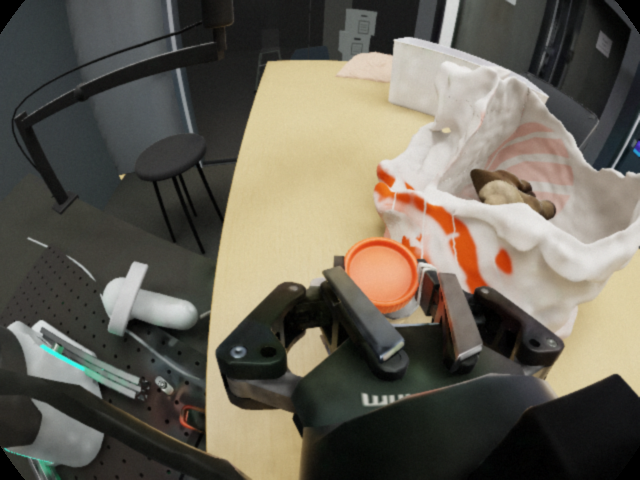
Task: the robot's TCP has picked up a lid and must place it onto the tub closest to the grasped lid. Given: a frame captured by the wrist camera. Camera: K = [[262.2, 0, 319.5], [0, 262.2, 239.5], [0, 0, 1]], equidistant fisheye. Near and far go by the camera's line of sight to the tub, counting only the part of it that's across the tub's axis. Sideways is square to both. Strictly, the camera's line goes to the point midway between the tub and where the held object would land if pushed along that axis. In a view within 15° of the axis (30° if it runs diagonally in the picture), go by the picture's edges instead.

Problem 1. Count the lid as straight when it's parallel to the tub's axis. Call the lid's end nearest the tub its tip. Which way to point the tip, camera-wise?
Toward the camera.
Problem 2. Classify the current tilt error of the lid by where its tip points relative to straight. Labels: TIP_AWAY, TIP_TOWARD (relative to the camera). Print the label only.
TIP_AWAY
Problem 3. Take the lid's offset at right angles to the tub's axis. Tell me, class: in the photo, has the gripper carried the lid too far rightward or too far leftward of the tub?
It has carried it too far leftward.
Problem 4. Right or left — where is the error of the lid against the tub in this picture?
Left
